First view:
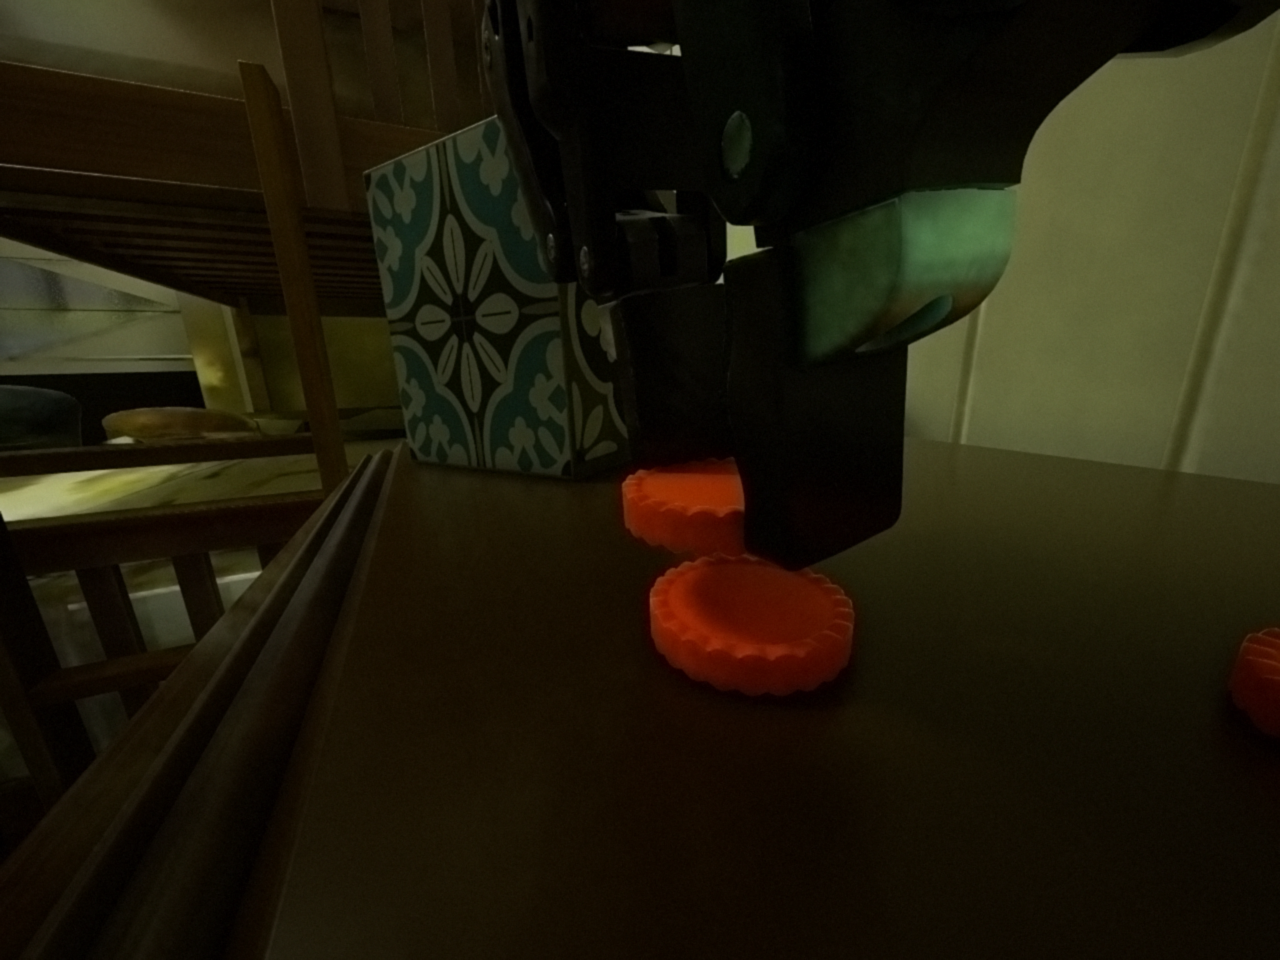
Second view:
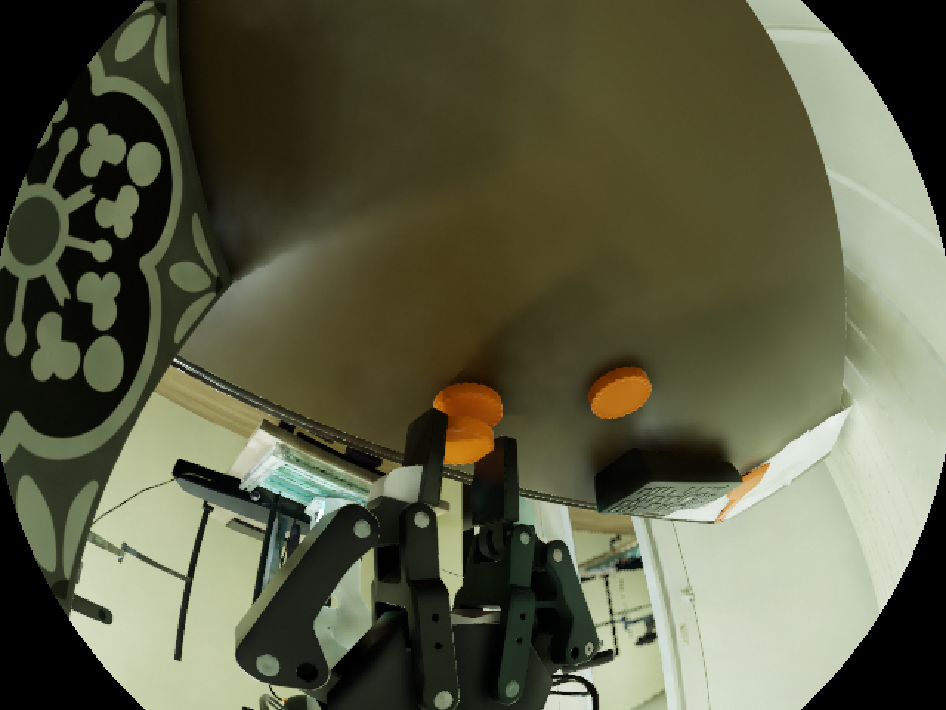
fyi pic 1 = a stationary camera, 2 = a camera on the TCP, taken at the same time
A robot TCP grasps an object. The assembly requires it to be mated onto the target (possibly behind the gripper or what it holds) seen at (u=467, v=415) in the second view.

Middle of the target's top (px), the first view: [747, 593]
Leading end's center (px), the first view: [720, 517]
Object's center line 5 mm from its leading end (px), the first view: [719, 488]
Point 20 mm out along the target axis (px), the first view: [750, 475]
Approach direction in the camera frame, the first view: [0.04, 0.97, 0.25]
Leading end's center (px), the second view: [456, 435]
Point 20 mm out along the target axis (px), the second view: [469, 453]
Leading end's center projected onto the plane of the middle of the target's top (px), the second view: [456, 413]
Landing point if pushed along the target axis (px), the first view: [719, 582]
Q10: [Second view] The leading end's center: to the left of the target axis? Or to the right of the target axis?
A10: Left
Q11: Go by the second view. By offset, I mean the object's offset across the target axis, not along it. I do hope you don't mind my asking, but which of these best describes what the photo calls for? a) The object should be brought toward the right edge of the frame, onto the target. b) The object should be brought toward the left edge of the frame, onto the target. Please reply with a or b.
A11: a
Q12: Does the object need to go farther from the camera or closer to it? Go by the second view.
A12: Farther from the camera, by 1.9 mm.
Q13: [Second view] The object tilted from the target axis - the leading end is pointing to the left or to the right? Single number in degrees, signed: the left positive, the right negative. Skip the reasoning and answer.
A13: 0
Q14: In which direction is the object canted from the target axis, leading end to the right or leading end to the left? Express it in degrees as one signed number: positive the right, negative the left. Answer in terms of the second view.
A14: 0
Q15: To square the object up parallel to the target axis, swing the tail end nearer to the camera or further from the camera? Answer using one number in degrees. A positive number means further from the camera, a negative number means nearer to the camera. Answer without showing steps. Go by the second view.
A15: -1
